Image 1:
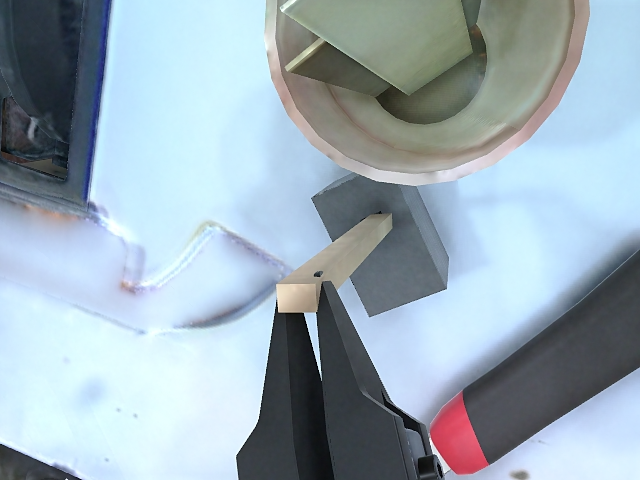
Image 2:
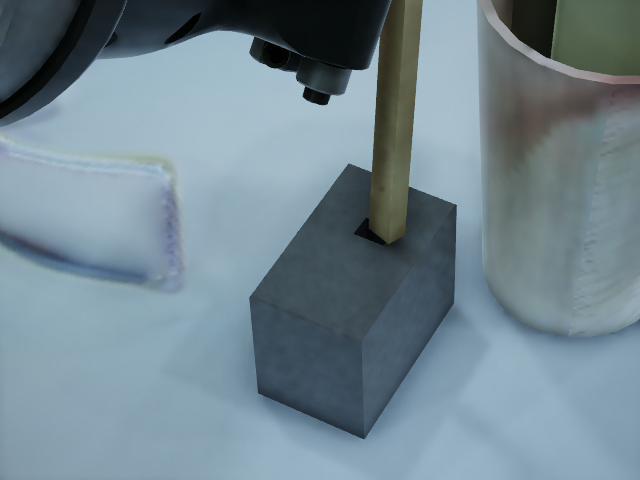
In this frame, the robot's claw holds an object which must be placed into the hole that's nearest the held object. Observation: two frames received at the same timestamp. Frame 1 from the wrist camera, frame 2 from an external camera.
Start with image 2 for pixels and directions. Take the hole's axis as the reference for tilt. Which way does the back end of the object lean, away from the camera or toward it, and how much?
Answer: Away from the camera, 3.9 degrees.
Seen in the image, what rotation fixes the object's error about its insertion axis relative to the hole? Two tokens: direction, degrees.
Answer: anticlockwise 20.2
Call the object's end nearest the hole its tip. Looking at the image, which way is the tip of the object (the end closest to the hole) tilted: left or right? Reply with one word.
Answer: left
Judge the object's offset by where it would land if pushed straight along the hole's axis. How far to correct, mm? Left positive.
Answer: 3 mm
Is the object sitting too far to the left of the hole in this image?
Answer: No
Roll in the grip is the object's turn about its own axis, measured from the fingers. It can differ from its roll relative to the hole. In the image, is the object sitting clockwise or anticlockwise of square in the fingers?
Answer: clockwise
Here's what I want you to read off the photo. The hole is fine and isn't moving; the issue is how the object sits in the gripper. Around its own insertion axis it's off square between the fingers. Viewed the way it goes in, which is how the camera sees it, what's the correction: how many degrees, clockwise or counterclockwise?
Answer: 17.7 degrees counterclockwise
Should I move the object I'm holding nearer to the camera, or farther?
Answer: I should move it farther.
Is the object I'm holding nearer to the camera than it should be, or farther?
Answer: It's nearer than it should be.
